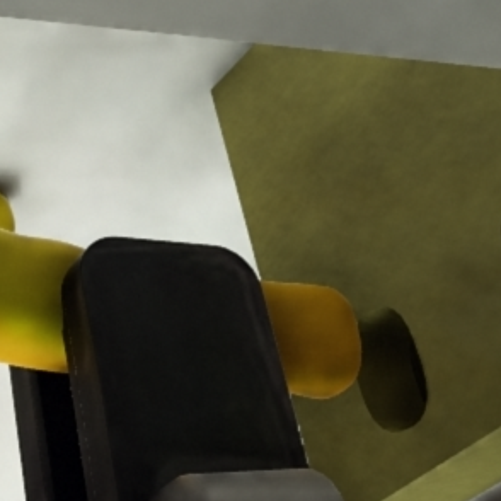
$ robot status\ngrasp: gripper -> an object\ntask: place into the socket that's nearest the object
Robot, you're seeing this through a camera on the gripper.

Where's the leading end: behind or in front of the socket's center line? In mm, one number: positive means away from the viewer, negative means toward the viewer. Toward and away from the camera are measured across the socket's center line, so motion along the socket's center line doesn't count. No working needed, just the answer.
-3.5

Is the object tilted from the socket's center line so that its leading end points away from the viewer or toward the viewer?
Toward

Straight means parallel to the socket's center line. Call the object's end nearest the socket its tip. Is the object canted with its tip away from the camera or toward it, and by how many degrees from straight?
Tip toward the camera, 6°

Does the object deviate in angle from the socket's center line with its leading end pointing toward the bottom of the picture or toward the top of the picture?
Down

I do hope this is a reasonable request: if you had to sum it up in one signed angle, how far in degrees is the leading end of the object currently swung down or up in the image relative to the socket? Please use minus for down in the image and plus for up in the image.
-4°

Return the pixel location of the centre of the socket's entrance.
[387, 368]

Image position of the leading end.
[344, 343]

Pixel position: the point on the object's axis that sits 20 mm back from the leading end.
[204, 320]

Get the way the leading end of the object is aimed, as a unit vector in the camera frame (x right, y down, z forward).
[0.82, 0.25, 0.51]

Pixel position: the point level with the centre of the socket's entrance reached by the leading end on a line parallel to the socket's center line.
[407, 348]

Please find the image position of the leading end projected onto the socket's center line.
[324, 364]
